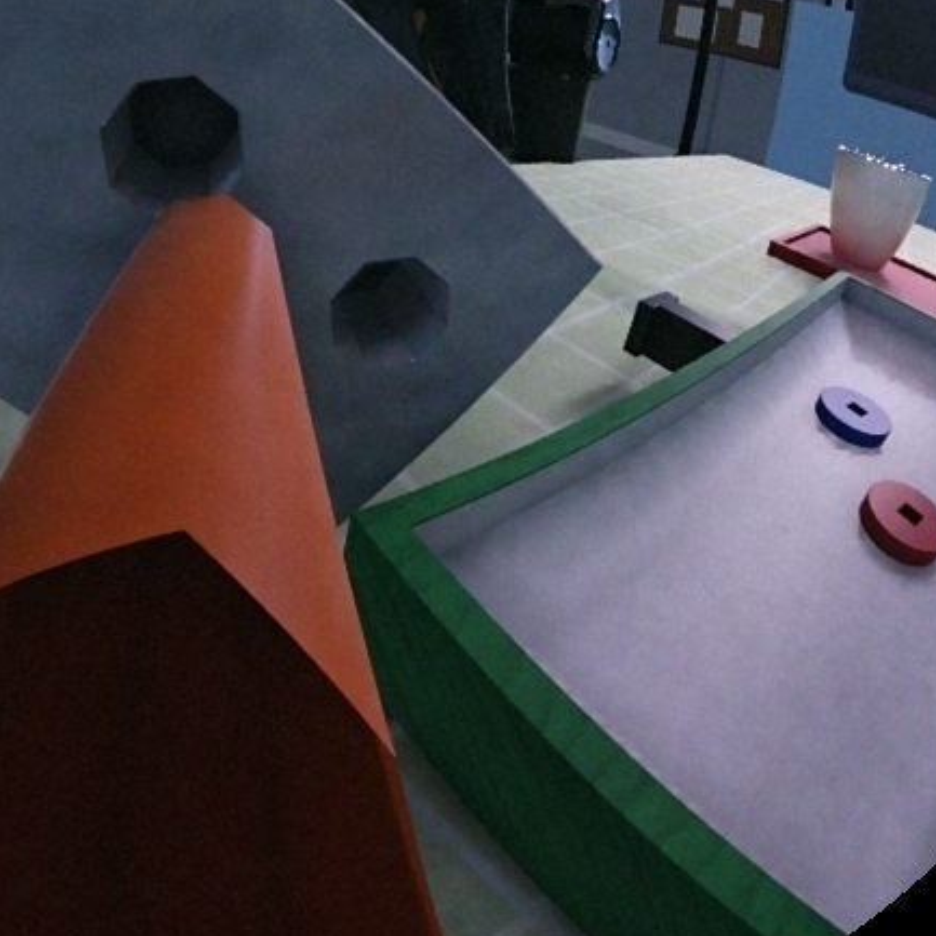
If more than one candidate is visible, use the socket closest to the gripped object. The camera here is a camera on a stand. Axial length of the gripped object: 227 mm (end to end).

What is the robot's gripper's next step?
Tilt the gripped object's back end 4° to the right and 8° away from the viewer, pivoting on its leading end. Shift the gripped object 6.2 mm to the left and 10.9 mm toward the viewer. Then push it straight in.

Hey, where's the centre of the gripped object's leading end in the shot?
(208, 262)

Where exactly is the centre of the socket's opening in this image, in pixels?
(172, 149)

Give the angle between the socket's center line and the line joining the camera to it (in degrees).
14

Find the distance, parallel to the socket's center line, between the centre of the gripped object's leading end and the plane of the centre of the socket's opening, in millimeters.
Can't tell exactly from nearly end-on: probably 1 to 12 mm. A look from the side would help.

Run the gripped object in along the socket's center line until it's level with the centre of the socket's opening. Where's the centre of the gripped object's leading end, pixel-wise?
(208, 233)

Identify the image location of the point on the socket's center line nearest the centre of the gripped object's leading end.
(166, 168)
